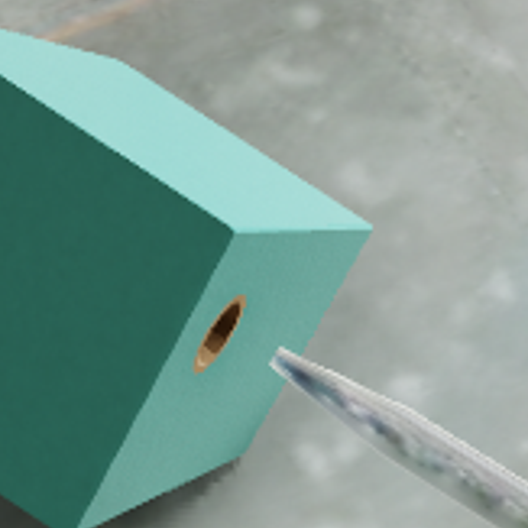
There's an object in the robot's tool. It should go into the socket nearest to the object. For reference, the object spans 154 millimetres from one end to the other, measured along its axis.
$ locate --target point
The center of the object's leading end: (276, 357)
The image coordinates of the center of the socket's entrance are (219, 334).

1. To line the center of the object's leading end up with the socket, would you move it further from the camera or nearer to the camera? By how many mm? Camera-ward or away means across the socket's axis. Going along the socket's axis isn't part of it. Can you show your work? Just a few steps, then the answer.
Leading end at (276, 357), socket at (219, 334)
Gap along the axis ≈ 7.0 mm
Pushed straight in, it lands at (216, 317)
Its miss has a component of 12.2 px nearer to the camera
Scale that way ≈ 2.61 px/mm
Offset = 12.2 / 2.61 = 4.7 mm
=> 4.7 mm further
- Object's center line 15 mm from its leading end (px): (405, 438)
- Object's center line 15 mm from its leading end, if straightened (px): (405, 442)
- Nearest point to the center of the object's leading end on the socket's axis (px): (277, 372)
